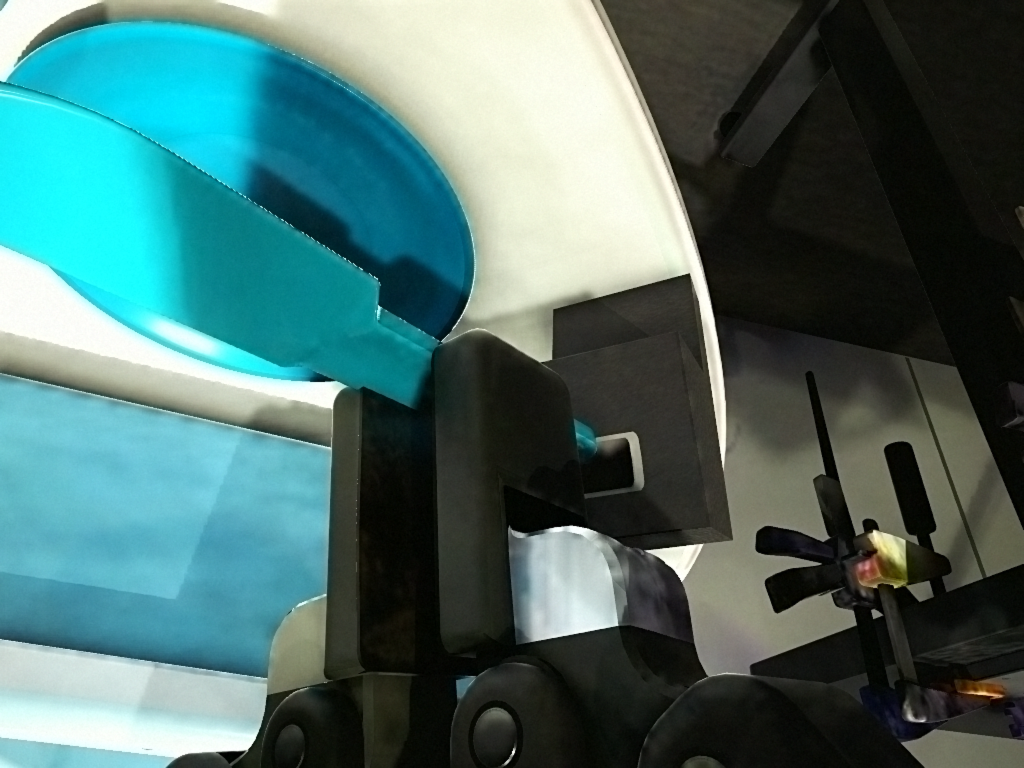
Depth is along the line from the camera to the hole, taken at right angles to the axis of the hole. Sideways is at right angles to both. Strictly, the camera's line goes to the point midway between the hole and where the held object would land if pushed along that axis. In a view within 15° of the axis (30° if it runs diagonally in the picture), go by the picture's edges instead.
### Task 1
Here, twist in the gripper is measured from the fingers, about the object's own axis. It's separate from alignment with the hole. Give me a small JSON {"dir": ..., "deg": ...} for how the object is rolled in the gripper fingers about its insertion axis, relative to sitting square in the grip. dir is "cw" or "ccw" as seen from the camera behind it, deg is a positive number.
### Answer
{"dir": "ccw", "deg": 2}

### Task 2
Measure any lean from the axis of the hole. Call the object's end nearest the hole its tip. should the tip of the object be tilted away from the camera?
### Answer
yes

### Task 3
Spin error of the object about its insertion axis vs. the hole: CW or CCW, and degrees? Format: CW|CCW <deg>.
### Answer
CCW 7

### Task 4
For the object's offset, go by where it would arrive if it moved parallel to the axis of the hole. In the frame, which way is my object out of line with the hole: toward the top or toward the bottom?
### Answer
top

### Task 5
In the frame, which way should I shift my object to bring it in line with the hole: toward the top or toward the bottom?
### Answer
bottom

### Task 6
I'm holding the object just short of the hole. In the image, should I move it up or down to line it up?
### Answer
down
